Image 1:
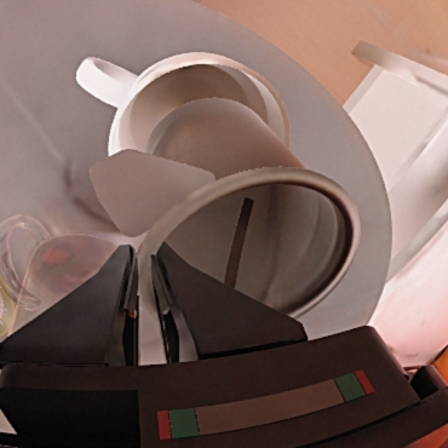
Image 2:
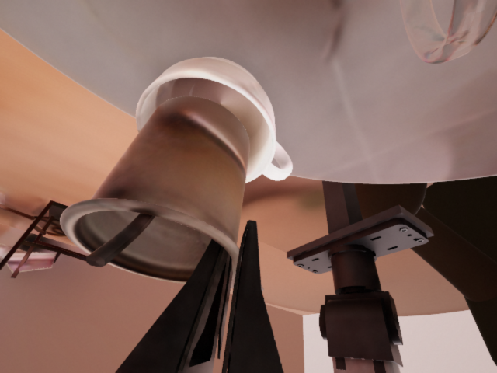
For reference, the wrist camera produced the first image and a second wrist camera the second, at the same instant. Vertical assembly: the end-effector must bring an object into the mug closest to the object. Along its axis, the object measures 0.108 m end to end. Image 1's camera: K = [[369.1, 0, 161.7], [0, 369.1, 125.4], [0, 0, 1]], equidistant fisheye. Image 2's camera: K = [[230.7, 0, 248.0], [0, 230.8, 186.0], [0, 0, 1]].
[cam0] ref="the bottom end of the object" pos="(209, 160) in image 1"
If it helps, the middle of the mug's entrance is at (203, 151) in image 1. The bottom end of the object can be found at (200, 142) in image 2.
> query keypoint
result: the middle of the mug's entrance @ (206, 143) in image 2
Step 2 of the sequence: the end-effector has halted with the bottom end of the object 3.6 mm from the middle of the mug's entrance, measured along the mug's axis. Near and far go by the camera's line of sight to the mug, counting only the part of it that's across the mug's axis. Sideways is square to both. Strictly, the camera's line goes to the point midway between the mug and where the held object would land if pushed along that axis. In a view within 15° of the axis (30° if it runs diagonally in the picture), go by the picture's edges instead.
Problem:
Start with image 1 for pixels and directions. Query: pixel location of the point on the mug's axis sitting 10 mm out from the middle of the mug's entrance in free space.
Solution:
(206, 160)

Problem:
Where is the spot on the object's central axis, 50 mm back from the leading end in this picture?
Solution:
(231, 216)

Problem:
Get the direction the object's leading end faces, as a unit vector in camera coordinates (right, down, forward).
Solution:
[-0.08, -0.39, 0.92]

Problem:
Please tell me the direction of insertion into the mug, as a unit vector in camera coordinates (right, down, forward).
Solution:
[-0.08, -0.38, 0.92]

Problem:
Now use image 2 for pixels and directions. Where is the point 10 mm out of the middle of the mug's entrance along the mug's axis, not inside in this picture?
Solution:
(203, 152)

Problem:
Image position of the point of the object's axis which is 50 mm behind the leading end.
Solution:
(179, 197)

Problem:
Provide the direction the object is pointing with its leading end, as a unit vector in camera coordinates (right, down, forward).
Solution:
[0.11, -0.76, 0.64]

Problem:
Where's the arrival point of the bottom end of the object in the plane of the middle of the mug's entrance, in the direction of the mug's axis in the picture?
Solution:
(202, 139)

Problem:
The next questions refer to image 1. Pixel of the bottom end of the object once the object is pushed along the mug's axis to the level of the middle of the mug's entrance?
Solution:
(207, 157)

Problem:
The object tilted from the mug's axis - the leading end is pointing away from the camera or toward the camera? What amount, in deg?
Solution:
Toward, 1 degree

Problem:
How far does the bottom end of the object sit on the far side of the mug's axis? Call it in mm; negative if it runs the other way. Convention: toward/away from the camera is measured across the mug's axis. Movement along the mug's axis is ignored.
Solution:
4.3

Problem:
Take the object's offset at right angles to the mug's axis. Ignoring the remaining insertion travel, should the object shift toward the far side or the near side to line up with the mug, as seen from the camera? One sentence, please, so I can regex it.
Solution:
It should shift toward the near side.

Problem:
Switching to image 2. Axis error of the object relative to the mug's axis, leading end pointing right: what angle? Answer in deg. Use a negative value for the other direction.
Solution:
0

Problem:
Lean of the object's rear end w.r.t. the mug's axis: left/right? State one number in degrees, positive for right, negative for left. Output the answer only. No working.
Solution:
0
